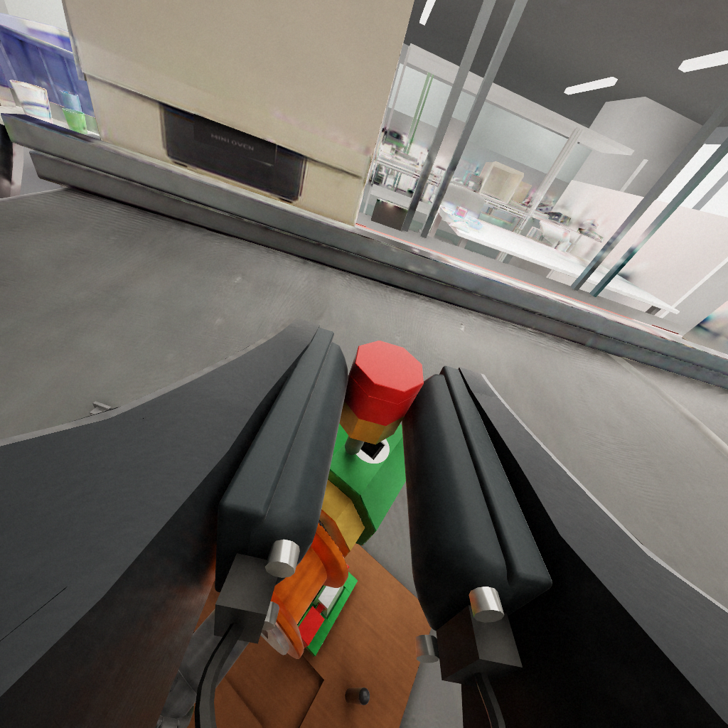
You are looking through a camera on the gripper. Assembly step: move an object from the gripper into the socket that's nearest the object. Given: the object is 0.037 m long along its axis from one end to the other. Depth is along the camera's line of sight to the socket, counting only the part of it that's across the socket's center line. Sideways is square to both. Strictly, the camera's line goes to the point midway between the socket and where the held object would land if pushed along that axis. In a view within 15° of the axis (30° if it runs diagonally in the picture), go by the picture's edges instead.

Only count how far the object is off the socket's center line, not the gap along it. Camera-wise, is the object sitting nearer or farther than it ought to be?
nearer

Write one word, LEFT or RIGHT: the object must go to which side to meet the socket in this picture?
RIGHT

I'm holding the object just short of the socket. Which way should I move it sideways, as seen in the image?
Right.
